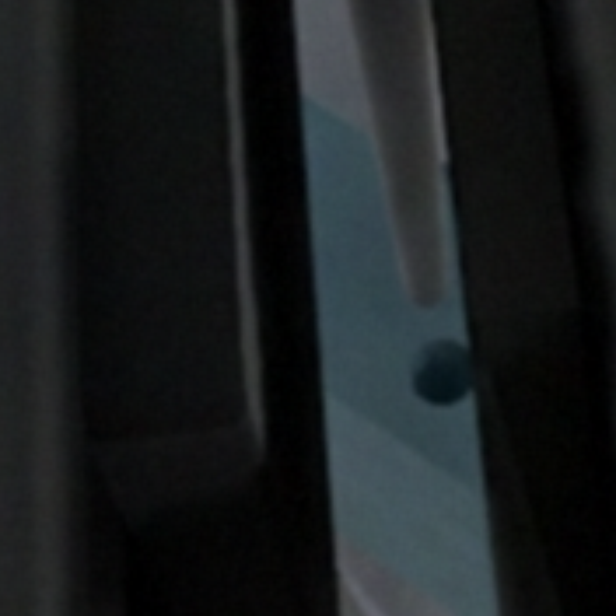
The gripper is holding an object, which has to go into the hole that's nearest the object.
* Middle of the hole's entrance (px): (442, 372)
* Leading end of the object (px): (427, 287)
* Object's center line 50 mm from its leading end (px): (406, 142)
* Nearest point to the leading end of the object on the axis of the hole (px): (431, 285)
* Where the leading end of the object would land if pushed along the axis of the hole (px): (438, 373)
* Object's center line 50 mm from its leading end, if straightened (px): (392, 14)
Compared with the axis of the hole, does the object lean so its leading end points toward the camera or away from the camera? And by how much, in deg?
Away, 13°
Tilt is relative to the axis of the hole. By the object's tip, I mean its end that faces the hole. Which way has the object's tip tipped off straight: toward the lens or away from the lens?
Away from the lens, by 13°.
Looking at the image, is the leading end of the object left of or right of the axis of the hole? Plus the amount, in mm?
Left, 0.5 mm
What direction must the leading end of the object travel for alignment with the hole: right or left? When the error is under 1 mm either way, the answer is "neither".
neither
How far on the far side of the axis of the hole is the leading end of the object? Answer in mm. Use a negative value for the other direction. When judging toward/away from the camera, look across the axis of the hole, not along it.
-0.1
